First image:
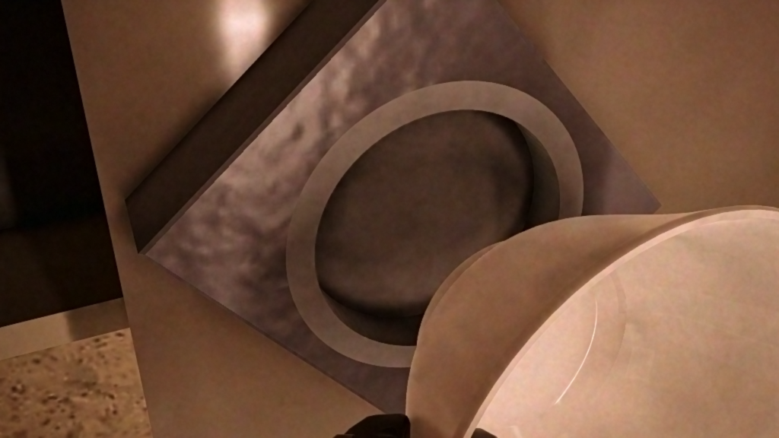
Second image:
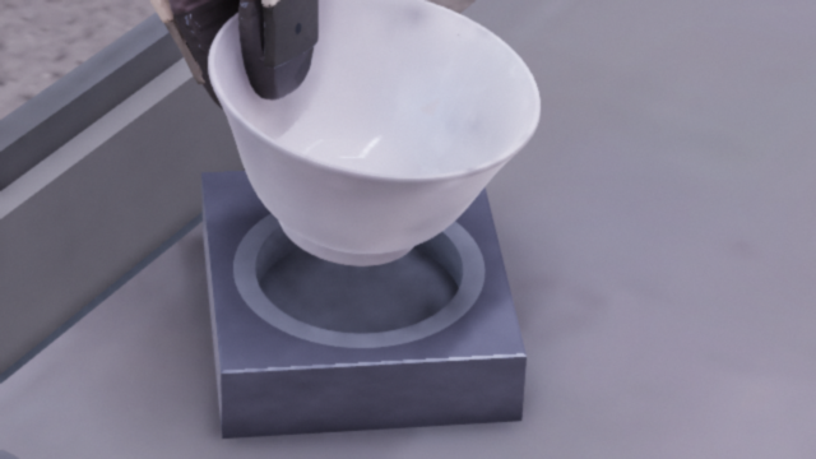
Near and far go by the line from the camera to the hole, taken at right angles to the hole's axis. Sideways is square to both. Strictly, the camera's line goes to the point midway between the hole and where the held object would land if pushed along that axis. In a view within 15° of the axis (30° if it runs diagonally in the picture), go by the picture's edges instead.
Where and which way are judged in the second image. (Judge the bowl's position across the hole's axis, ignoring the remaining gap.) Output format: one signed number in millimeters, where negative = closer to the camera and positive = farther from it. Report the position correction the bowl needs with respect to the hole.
13.1
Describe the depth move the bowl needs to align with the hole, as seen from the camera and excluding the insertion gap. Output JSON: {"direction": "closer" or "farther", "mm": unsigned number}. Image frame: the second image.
{"direction": "farther", "mm": 13.1}
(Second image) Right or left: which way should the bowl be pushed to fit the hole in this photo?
It should be pushed to the right.
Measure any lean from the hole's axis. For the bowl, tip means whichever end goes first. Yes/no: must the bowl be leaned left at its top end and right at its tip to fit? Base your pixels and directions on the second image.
yes
